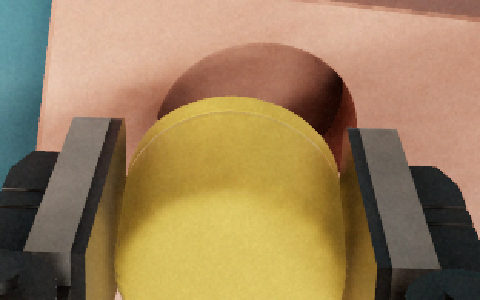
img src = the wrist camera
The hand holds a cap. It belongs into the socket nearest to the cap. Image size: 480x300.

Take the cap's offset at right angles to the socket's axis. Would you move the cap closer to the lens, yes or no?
No
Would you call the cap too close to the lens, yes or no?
Yes
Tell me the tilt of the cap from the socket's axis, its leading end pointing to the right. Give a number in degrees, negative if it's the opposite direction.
+7
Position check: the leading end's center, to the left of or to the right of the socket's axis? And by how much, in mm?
left, 5.1 mm
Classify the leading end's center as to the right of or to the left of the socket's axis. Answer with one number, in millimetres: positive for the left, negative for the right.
+5.1
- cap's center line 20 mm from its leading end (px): (229, 279)
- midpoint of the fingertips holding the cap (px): (231, 207)
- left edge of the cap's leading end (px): (128, 201)
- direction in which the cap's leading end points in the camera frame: [0.05, -0.43, 0.90]
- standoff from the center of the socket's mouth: 15.6 mm
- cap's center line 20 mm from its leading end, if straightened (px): (247, 279)
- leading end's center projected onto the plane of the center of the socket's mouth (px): (223, 130)
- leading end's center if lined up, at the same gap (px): (268, 190)
